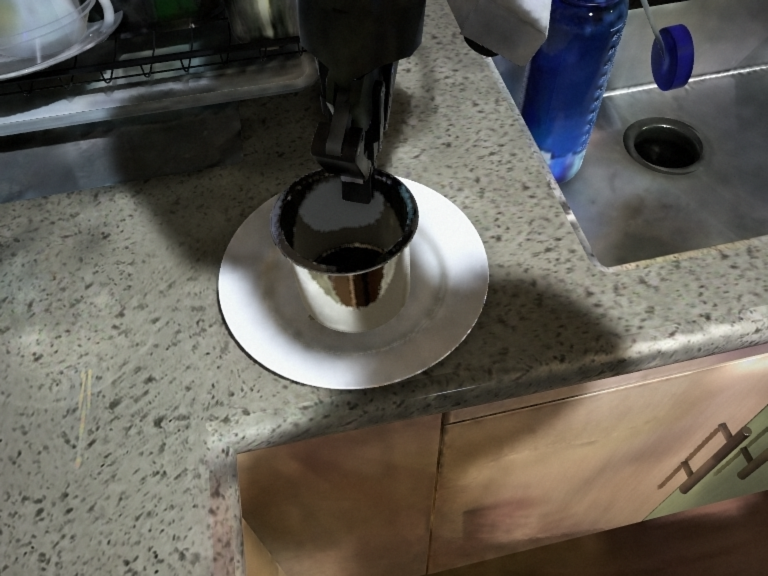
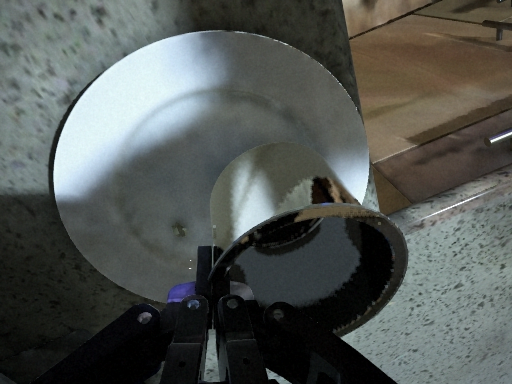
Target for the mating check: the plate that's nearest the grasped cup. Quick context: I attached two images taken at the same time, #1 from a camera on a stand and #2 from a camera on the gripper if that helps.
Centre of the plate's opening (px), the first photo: (350, 266)
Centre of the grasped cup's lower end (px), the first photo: (355, 287)
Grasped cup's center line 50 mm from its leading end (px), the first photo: (349, 246)
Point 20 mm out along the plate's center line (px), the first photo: (348, 251)
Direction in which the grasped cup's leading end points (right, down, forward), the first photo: [0.05, 0.58, 0.81]
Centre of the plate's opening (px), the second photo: (224, 202)
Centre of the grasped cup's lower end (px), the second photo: (272, 197)
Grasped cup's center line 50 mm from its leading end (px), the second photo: (293, 245)
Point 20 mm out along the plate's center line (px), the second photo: (227, 217)
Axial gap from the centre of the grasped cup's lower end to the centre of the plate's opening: 17.2 mm
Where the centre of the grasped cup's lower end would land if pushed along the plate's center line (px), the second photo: (267, 185)
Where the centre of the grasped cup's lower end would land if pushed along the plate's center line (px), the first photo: (356, 299)
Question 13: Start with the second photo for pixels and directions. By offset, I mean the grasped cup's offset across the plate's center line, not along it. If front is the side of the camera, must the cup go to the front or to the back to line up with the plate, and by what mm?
To the back, 2.0 mm.
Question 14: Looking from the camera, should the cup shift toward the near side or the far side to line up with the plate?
Far side
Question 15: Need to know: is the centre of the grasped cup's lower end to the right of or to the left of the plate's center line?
Right
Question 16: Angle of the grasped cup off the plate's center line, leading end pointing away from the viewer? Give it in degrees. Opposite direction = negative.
-2
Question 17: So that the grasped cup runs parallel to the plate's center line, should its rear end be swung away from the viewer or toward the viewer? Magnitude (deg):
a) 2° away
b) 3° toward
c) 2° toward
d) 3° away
c
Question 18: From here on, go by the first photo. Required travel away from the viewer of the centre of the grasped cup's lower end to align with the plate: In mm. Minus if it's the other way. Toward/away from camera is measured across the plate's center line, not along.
33.3
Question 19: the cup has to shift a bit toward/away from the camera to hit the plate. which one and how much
away, 33.3 mm
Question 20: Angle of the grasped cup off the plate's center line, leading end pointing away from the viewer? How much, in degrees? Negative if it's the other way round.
0
